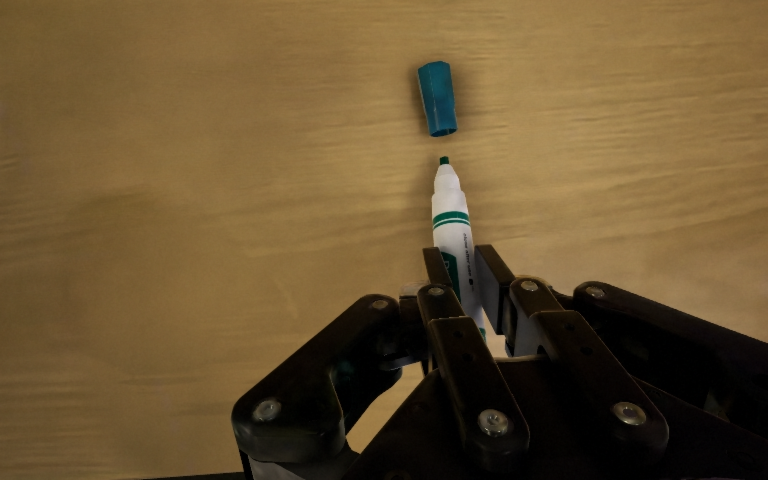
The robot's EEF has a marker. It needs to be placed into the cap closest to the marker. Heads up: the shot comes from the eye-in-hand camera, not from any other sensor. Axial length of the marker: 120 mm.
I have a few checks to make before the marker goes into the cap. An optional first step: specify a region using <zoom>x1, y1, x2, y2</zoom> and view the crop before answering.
<zoom>390, 100, 490, 200</zoom>
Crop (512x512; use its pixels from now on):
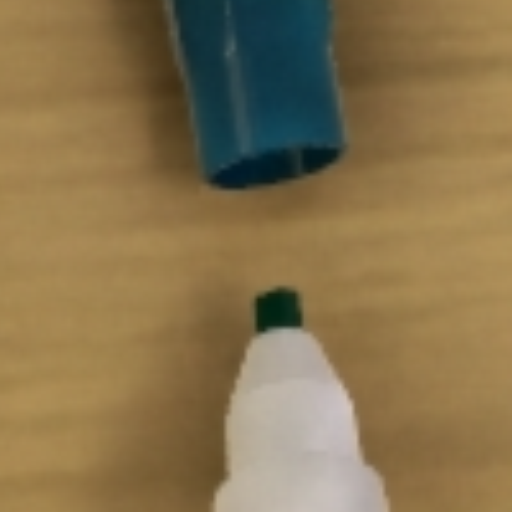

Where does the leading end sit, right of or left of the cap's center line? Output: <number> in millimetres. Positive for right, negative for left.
-2

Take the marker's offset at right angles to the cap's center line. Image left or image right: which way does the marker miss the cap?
Image left

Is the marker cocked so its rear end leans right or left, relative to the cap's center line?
left

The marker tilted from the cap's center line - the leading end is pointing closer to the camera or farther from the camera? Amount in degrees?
26° farther

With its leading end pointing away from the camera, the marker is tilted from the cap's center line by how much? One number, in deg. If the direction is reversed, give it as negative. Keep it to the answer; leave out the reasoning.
26

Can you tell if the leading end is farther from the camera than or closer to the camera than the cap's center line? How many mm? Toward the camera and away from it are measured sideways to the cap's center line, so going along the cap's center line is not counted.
0 mm
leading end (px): (279, 287)
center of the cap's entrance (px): (275, 167)
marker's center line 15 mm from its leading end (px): (293, 415)
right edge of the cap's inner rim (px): (341, 152)
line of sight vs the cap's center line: 76°
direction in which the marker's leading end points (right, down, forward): [-0.02, -0.91, 0.42]
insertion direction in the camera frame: [-0.17, -0.99, 0.00]
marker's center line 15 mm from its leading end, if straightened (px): (304, 436)
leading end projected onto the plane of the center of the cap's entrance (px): (259, 171)
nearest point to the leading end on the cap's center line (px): (295, 284)
